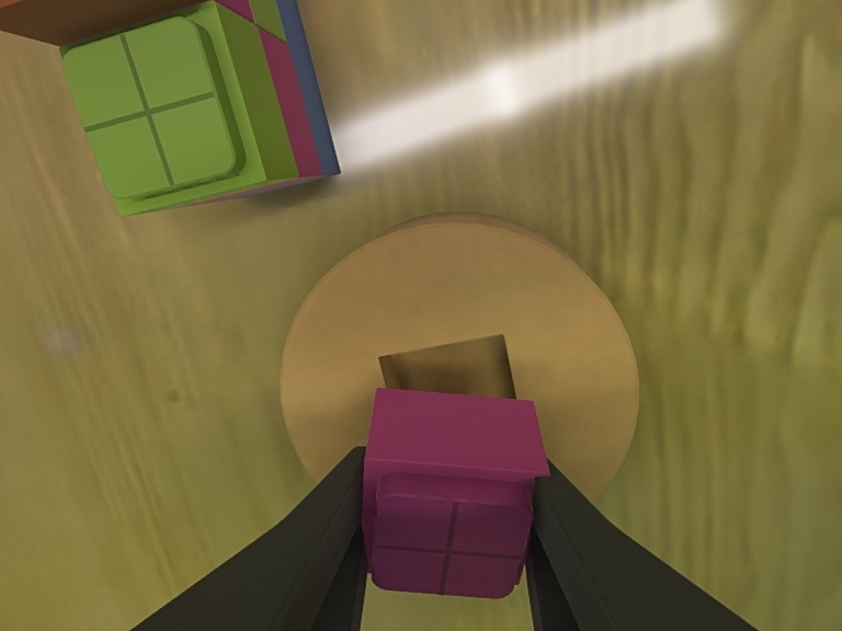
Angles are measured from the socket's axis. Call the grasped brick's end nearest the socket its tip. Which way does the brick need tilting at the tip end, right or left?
Right
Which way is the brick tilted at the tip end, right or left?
Left
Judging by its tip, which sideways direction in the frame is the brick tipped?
Left
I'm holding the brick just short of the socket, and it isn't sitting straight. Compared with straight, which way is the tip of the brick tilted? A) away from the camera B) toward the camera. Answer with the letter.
B
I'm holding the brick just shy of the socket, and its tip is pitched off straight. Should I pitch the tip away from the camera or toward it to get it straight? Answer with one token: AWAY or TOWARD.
AWAY
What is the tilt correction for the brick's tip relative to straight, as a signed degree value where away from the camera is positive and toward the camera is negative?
+14.3°
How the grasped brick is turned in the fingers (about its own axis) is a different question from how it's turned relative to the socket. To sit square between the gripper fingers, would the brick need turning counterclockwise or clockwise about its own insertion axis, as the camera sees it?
Counterclockwise
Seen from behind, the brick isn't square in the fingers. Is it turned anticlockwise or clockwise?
clockwise
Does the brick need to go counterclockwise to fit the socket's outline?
Yes
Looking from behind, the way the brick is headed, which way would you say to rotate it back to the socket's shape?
Counterclockwise.
